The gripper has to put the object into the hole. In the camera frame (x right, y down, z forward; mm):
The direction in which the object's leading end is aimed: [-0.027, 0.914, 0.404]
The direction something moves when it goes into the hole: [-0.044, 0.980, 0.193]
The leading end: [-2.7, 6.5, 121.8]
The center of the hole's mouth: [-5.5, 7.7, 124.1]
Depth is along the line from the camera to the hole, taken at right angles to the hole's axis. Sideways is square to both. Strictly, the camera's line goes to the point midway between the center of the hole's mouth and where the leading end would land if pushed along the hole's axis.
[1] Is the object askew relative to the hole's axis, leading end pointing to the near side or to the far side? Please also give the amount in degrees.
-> 13° to the far side
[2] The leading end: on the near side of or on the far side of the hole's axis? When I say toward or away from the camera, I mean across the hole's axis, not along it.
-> near side
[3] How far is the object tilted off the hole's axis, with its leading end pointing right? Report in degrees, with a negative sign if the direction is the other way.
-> 1
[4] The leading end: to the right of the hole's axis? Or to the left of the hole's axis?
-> right
